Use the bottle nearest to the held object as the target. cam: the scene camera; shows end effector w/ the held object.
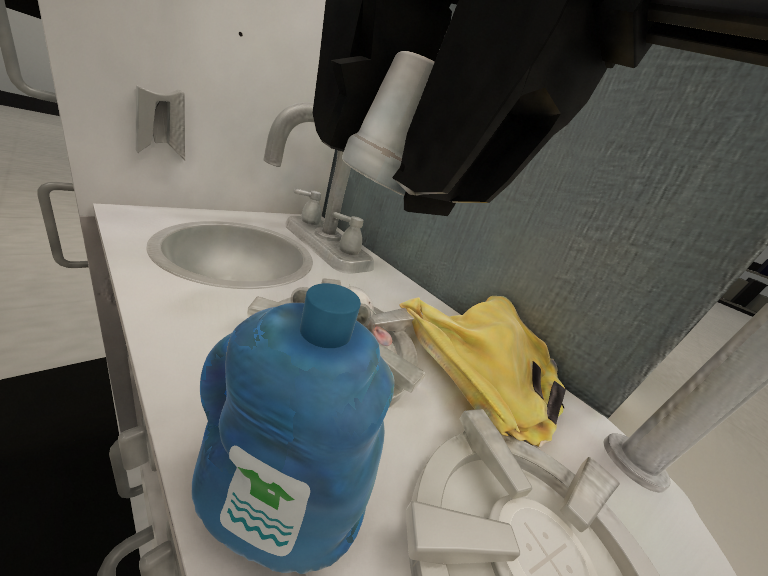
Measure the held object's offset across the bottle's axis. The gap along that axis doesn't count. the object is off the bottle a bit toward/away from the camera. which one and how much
away, 6 mm
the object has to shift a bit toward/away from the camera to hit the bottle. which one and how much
toward, 6 mm
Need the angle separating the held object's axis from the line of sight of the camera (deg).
84°
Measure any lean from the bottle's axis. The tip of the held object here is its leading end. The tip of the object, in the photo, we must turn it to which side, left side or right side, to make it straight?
right
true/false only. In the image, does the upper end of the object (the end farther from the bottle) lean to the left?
false
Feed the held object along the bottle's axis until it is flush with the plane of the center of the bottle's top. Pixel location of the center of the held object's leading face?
[355, 291]
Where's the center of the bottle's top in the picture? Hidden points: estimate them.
[334, 296]
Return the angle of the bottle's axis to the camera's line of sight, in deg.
59°
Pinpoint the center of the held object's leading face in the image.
[387, 181]
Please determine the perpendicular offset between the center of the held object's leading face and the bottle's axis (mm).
8 mm
